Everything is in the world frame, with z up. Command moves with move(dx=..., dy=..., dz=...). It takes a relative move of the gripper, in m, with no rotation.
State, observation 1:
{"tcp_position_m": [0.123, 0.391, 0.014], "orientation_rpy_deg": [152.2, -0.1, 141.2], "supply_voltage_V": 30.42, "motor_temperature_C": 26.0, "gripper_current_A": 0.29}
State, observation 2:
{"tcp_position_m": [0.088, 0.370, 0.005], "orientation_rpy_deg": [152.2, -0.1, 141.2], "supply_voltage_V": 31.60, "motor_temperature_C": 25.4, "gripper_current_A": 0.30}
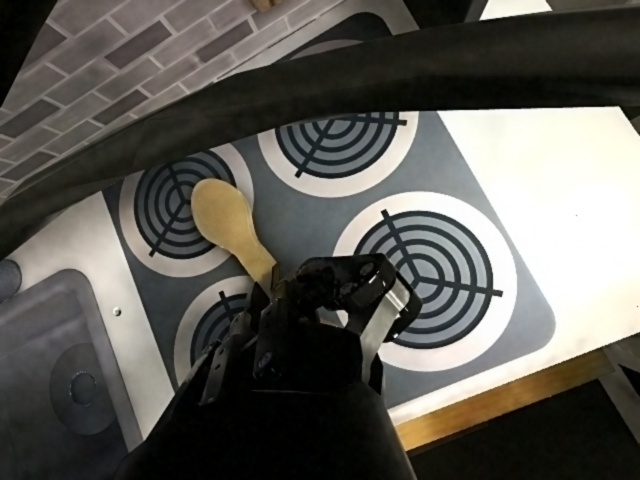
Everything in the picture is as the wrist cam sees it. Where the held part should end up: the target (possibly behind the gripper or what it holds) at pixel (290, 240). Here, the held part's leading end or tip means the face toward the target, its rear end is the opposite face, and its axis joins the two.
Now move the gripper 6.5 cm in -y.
move(dx=0.000, dy=-0.065, dz=0.000)
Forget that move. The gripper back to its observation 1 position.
move(dx=0.035, dy=0.021, dz=0.009)
